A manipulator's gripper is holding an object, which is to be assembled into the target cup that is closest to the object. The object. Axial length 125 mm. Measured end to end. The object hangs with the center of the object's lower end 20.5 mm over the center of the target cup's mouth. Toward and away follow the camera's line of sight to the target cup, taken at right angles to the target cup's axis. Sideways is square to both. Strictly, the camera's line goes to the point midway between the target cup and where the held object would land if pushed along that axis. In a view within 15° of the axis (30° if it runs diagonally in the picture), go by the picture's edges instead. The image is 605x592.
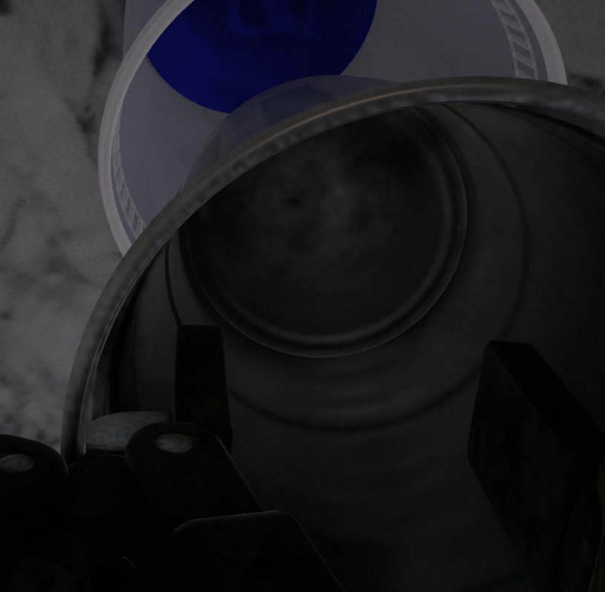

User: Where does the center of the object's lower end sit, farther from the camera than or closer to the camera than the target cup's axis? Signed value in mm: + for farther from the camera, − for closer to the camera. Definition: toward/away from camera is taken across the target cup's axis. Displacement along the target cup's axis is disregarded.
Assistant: +0.6
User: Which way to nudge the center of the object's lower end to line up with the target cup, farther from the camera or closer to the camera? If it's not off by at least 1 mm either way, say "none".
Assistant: none
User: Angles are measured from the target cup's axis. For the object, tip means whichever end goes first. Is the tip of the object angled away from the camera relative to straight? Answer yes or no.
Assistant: yes
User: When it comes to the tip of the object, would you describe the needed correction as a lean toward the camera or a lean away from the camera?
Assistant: Toward
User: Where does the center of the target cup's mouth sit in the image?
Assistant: (335, 164)
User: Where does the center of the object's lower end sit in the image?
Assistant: (324, 221)
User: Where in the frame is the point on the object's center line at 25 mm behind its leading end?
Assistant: (339, 252)
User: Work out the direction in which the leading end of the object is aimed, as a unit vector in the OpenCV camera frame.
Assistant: [0.04, -0.33, 0.94]
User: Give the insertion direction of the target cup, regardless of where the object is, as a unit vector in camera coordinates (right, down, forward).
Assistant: [-0.06, -0.55, 0.83]
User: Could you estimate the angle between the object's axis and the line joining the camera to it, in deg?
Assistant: 17.0
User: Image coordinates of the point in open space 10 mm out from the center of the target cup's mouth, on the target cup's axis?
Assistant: (344, 183)
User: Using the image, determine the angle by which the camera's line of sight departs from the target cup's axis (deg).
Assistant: 29.8
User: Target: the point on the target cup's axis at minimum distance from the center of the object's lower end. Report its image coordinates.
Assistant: (355, 204)
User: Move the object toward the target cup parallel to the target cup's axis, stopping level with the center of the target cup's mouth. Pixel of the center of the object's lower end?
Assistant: (306, 180)
